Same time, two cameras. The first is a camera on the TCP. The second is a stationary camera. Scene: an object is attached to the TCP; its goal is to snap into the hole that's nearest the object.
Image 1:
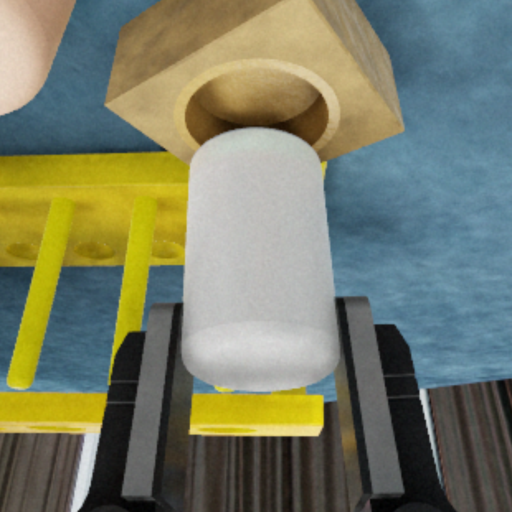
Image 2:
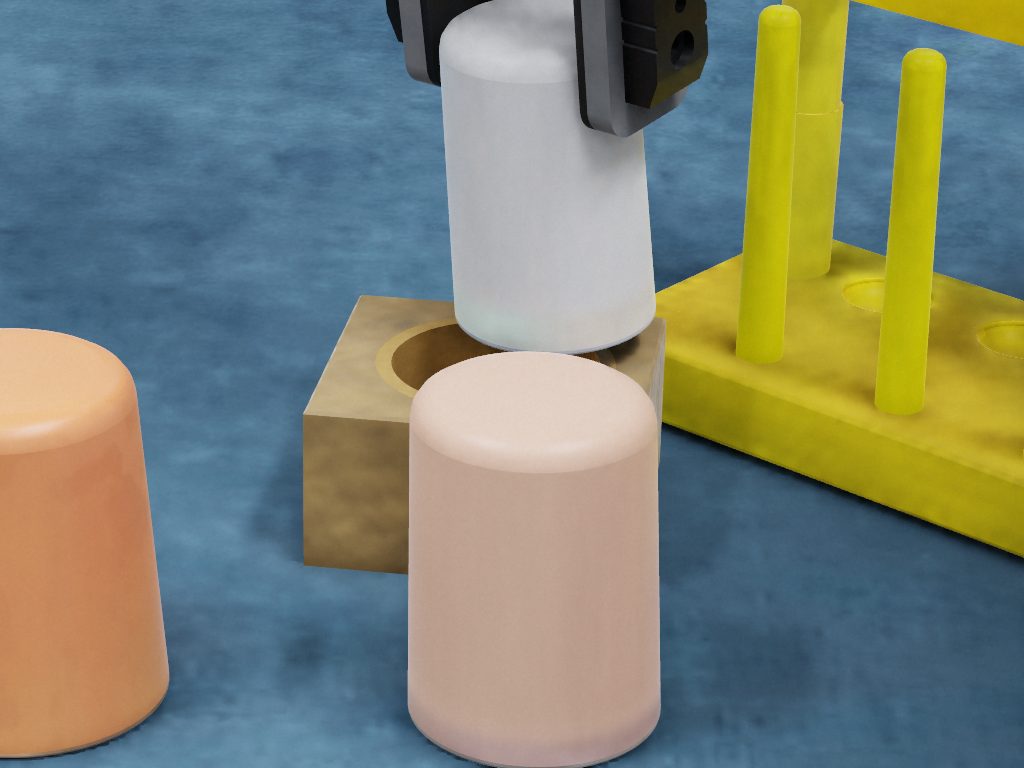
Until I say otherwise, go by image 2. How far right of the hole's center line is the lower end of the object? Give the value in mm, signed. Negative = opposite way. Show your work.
Leading end at (555, 311), hole at (495, 362)
Gap along the axis ≈ 5.5 mm
Pushed straight in, it lands at (554, 339)
Its miss has a component of 58.0 px right
Scale that way ≈ 5.62 px/mm
Offset = 58.0 / 5.62 = 10.3 mm
Answer: 10.3
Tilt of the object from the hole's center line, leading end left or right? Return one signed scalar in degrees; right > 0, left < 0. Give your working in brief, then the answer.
Leading end at (555, 311)
50 mm back along its center line: (547, 49)
If it were straight, that would be at (563, 44)
The difference has a component of 16.0 px left
At about 5.82 px/mm, that's 16.0 / 5.82 = 2.7 mm
Its back end leans asin(2.7 / 50) = 3° that way, so its leading end points right
Answer: 3
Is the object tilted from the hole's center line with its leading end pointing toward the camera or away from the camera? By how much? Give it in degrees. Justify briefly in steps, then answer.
If it were straight, the object would be seen about 67° from end-on
It's seen about 64° from end-on
Its back end leans 67 - 64 = 3° toward the camera, so its leading end points away from the camera
Answer: away, 3 deg
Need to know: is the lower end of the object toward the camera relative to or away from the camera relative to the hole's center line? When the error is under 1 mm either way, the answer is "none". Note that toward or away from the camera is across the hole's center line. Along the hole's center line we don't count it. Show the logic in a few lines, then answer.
Image 2: leading end at (555, 311), hole at (495, 362)
Image 1: leading end at (255, 172), hole at (256, 121)
Let g be the gap along the axis, d the offset away from image 2's camera, and s the offset to the right in image 2
s ≈ 10.3 mm
In image 2 it looks 9.4 mm out along the axis: 0.91 g + 0.41 d = 9.4
In image 1 it looks -0.4 mm across the axis (right is positive): 0.67 d - 0.75 s = -0.4
Solving: g = 5.4 mm, d = 10.9 mm
Answer: away
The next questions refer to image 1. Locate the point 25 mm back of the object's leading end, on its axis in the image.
(256, 250)
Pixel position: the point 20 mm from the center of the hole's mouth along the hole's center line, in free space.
(257, 186)
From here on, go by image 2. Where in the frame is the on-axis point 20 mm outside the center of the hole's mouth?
(498, 257)
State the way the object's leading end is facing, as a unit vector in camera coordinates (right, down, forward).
[0.03, 0.89, 0.46]
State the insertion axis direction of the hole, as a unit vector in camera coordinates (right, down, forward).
[-0.02, 0.91, 0.41]
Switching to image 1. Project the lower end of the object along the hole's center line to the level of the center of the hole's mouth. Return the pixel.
(255, 156)
